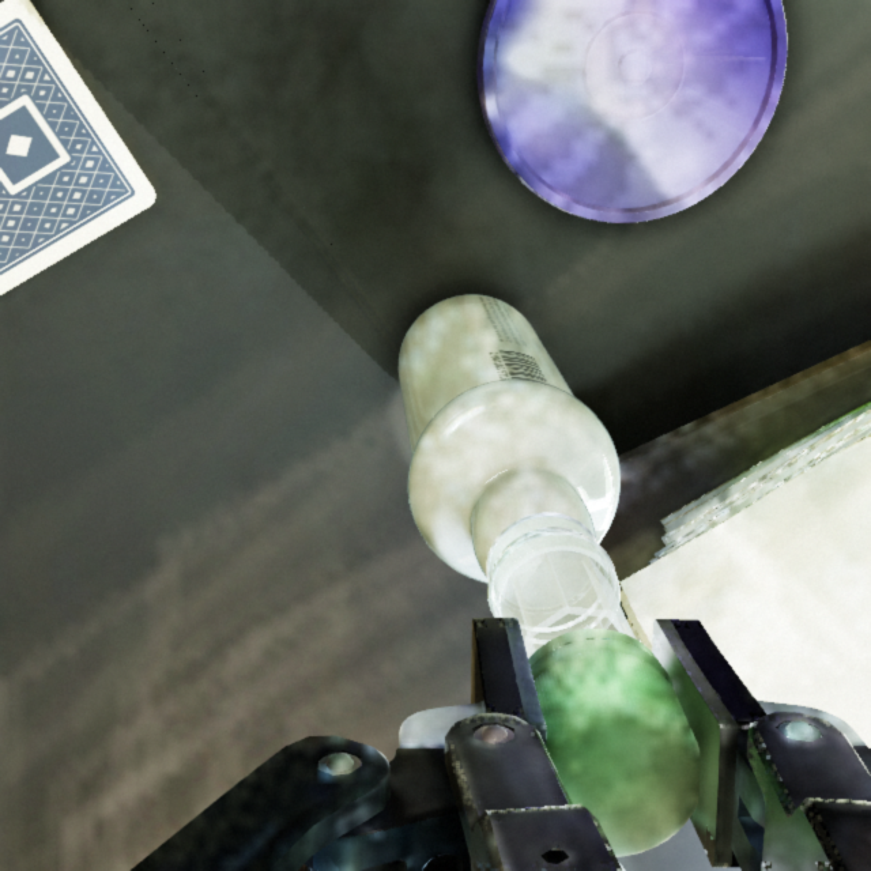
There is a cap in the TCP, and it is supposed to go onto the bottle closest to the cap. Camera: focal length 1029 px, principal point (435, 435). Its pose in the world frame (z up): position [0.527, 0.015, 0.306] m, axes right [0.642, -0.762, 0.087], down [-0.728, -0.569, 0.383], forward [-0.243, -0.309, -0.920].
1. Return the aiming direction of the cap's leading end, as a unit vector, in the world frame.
[-0.03, -0.11, -0.99]
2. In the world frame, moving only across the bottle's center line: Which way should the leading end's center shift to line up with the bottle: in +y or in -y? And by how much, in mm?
0.1 mm -y
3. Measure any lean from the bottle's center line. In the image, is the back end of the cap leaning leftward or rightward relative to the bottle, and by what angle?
Leftward, 2°
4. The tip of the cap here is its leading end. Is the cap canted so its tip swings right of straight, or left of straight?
Right
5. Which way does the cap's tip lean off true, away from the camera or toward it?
Away
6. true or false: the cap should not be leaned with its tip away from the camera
true
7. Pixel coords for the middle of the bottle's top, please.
(577, 656)
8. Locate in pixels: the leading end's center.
(590, 697)
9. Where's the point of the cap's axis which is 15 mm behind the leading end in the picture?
(607, 753)
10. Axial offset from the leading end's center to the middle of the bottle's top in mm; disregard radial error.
10.9 mm
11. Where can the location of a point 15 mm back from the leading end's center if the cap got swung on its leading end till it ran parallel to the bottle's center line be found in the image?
(613, 760)
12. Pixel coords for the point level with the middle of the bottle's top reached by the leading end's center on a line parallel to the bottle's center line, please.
(575, 657)
